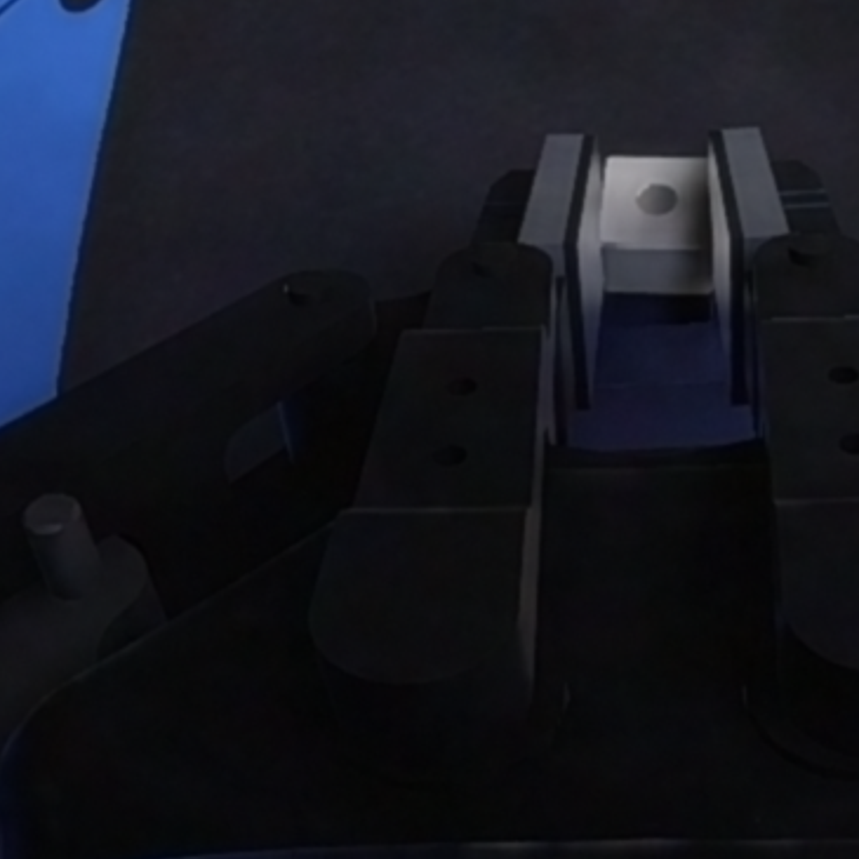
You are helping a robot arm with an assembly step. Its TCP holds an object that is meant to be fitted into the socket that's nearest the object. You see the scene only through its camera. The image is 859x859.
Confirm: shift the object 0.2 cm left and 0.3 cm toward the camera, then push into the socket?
Not yet. Tilt the object's top 8 degrees toward the camera, pivoting on its lower end. Twist it 6 degrees counterclockwise, as seen from its top. Then make that move, and push it straight in.
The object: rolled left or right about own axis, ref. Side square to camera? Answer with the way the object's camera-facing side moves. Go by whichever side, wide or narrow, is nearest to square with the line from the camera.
left
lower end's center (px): (660, 249)
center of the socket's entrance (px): (651, 272)
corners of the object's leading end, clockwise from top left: (609, 204), (717, 206), (714, 296), (599, 293)
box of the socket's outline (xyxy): [592, 219, 714, 328]
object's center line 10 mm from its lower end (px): (657, 207)
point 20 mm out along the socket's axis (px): (646, 205)
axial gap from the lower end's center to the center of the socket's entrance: 0.2 cm
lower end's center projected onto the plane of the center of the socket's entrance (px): (660, 256)
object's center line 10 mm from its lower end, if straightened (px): (658, 216)
